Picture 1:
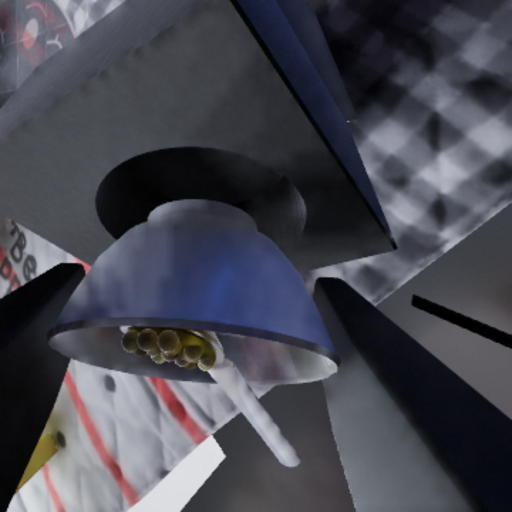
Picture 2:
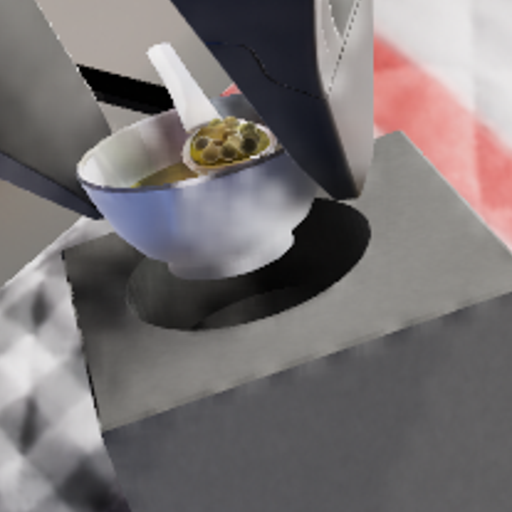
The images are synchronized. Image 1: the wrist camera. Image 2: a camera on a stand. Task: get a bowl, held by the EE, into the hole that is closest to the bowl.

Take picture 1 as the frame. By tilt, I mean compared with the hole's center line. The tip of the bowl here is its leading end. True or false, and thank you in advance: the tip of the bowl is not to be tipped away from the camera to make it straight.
False
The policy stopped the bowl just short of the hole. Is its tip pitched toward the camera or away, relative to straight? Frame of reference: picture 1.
Its tip is pitched toward the camera.
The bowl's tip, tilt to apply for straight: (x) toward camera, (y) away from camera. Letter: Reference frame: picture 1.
y
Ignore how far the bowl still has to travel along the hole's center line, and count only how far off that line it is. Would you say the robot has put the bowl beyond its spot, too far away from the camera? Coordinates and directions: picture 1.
No
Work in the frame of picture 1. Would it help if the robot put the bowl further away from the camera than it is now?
Yes
